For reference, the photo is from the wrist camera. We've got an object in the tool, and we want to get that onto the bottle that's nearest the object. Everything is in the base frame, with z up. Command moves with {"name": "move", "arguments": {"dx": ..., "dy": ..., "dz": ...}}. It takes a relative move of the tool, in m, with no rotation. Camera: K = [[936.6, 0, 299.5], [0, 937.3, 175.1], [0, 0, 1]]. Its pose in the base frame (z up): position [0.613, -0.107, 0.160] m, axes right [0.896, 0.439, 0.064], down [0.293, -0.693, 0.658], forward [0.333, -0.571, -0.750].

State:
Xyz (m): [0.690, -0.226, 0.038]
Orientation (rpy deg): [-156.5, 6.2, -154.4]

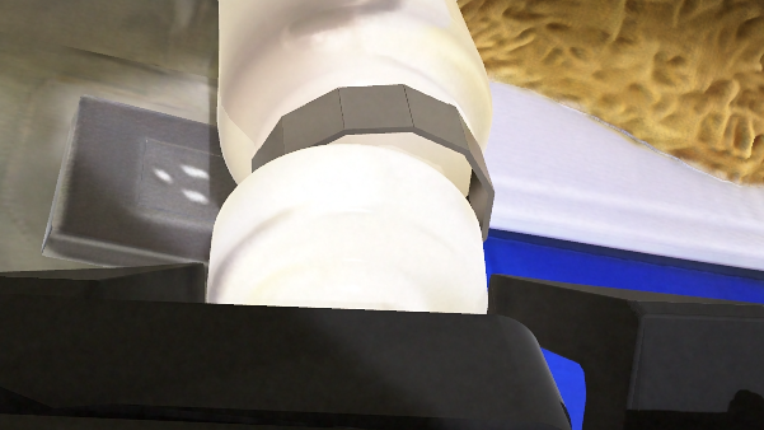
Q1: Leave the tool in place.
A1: {"name": "move", "arguments": {"dx": 0.000, "dy": 0.000, "dz": 0.000}}
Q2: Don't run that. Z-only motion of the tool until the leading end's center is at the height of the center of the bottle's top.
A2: {"name": "move", "arguments": {"dx": 0.000, "dy": 0.000, "dz": -0.007}}
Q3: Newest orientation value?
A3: [-156.5, 6.2, -154.4]
